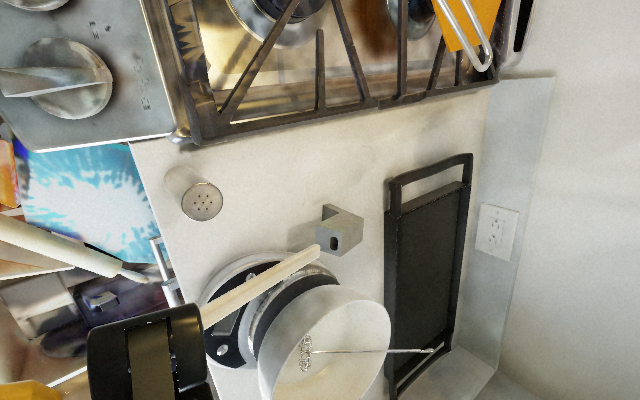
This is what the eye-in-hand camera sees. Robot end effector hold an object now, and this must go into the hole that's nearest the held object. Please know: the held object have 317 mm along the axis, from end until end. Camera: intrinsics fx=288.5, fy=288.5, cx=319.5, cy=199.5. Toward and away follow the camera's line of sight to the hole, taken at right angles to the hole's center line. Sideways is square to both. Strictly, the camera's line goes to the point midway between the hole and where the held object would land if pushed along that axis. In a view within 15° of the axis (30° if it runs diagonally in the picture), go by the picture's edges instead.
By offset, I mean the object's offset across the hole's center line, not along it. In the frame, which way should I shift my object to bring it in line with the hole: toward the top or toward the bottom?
bottom
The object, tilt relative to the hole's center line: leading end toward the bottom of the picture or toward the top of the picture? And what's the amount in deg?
Down, 2°
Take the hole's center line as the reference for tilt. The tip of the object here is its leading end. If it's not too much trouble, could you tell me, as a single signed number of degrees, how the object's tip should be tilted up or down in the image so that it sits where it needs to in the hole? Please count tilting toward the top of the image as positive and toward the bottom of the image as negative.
+2°
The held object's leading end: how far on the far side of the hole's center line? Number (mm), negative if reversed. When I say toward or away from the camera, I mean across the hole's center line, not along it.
+6
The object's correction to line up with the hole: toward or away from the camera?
Toward
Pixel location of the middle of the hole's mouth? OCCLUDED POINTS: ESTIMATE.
[334, 243]
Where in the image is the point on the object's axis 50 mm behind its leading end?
[287, 267]
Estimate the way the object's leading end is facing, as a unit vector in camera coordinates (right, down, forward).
[0.56, -0.18, 0.81]
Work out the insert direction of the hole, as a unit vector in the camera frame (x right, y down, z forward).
[0.55, -0.21, 0.81]
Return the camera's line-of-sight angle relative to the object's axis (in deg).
40°
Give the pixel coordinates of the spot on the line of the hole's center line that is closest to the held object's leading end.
[323, 250]
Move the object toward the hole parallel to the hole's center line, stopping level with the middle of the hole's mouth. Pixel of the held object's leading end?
[328, 243]
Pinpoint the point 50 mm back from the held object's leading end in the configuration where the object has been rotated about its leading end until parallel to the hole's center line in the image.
[287, 268]
